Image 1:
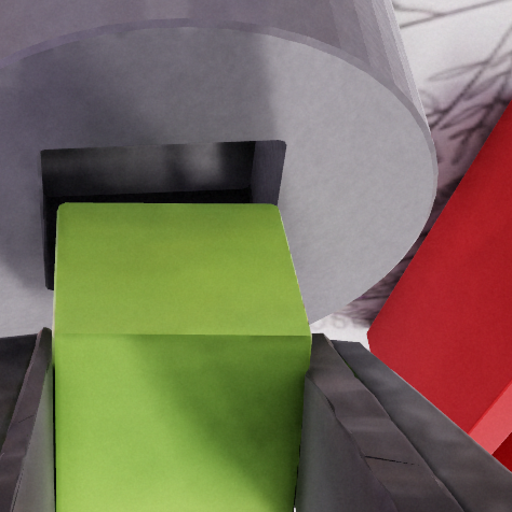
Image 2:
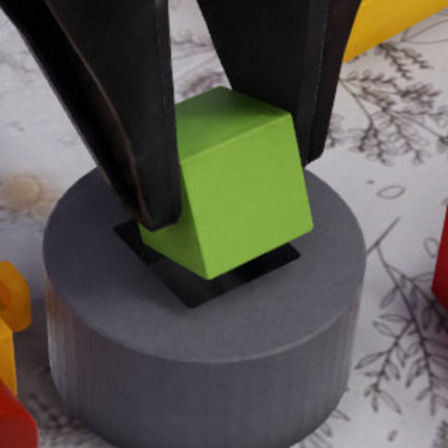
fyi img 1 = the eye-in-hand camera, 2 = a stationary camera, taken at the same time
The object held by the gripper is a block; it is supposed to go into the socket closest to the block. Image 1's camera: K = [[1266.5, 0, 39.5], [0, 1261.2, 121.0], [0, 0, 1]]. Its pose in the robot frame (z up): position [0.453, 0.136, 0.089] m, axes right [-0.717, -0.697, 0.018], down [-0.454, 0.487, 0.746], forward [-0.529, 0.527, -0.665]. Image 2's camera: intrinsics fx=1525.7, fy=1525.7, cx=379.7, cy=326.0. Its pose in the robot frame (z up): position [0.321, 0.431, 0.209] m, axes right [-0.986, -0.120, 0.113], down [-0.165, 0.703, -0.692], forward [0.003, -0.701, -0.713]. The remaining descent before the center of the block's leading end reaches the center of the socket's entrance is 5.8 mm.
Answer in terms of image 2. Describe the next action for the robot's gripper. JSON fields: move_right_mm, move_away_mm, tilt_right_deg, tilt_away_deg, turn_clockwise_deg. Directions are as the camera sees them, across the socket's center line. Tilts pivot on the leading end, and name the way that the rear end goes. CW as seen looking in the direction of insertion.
{"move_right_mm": -4.0, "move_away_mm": 4.6, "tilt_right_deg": 14, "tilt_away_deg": -16, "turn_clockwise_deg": -1}
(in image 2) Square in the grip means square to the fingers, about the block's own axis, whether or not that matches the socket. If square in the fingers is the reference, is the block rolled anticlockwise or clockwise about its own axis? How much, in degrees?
Clockwise, 1°
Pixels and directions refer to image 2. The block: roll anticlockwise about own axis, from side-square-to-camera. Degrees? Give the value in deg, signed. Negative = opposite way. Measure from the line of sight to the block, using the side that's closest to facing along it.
+27
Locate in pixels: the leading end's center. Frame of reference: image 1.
[164, 290]
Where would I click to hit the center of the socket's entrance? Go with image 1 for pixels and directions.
[158, 220]
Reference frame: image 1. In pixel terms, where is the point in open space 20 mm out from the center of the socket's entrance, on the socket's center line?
[173, 370]
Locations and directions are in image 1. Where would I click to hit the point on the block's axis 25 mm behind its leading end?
[177, 434]
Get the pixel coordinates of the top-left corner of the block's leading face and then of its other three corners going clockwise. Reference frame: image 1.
[57, 199], [279, 200], [264, 376], [58, 374]
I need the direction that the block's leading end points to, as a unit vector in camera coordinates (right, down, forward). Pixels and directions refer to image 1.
[0.03, -0.46, 0.89]
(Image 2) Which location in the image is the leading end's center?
[227, 237]
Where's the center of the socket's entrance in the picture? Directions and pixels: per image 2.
[207, 242]
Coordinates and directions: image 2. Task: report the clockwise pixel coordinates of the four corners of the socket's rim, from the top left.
[110, 228], [223, 180], [303, 256], [189, 310]
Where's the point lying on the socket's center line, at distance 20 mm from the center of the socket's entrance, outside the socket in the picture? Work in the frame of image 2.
[210, 165]
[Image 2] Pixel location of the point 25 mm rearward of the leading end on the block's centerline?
[201, 120]
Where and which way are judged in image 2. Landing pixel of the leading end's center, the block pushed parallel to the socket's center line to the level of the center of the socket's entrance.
[226, 259]
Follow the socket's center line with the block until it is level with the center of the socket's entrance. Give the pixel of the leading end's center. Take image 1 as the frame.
[160, 250]
